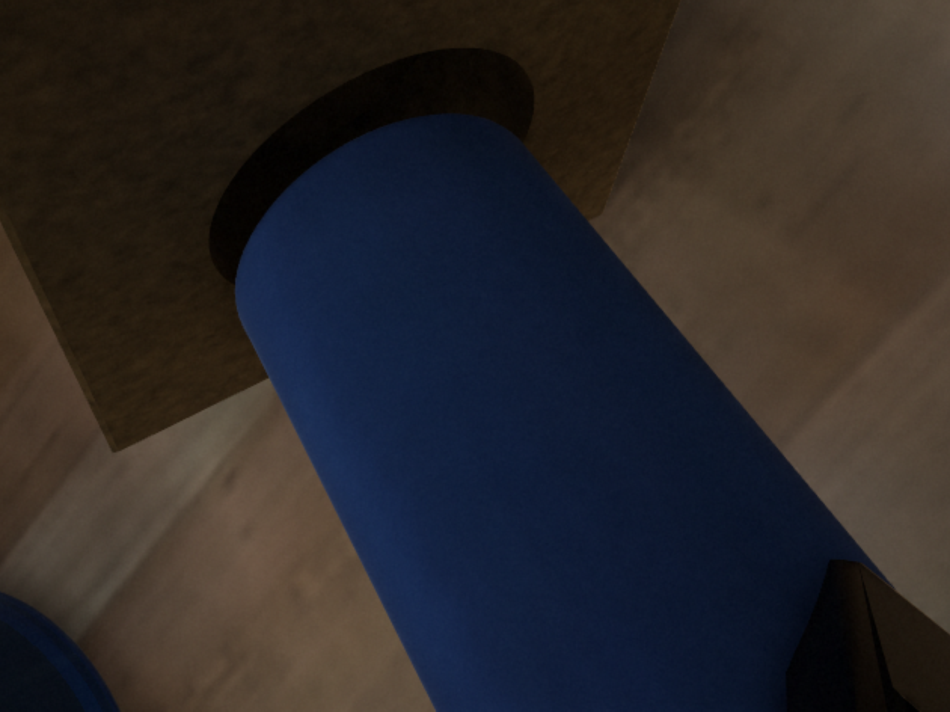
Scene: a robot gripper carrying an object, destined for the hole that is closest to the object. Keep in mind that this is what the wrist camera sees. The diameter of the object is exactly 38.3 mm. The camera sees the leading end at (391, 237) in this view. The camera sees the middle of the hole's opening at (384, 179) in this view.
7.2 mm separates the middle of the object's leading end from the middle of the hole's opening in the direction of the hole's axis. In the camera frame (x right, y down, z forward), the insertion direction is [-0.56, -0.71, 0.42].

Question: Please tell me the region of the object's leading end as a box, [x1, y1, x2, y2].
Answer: [231, 108, 529, 351]
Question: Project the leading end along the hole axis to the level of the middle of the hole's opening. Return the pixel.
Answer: (363, 192)
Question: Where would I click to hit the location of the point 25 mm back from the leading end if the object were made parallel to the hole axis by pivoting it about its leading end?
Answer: (501, 411)
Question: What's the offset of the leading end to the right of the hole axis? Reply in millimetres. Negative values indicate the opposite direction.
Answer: -3.0
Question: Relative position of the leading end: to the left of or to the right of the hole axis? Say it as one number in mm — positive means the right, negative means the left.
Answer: -3.0
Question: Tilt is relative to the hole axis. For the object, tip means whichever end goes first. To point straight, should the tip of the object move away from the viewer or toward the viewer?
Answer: toward
